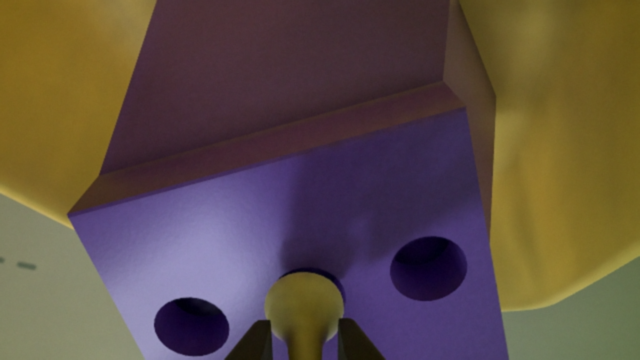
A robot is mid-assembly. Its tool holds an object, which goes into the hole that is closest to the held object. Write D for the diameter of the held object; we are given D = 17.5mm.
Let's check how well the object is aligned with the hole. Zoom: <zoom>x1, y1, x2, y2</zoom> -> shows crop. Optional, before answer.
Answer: <zoom>220, 160, 420, 360</zoom>
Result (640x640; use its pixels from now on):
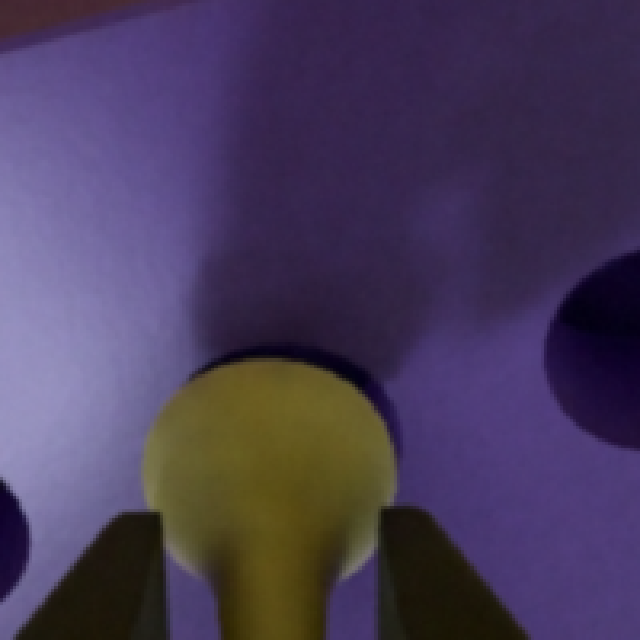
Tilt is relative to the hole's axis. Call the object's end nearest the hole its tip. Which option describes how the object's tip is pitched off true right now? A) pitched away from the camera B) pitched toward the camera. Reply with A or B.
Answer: B
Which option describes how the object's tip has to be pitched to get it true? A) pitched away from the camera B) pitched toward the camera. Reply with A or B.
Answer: A
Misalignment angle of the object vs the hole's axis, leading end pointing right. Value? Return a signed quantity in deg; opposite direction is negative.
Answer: 0
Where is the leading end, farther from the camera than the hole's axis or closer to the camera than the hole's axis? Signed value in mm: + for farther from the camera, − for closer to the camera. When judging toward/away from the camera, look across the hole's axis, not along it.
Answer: -5.6
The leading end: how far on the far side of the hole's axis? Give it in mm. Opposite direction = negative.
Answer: -5.6
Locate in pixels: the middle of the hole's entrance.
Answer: [281, 445]
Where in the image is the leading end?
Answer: [268, 456]
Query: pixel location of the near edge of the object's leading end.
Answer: [267, 355]
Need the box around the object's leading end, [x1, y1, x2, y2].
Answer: [145, 357, 393, 548]
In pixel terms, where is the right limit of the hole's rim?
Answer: [403, 444]
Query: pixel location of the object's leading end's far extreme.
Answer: [269, 550]
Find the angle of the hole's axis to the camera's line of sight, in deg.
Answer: 37
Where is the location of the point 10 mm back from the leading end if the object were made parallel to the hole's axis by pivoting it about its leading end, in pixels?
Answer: [269, 552]
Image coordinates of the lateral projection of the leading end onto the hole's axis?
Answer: [282, 520]
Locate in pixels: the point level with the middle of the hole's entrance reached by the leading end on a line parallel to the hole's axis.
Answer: [268, 384]
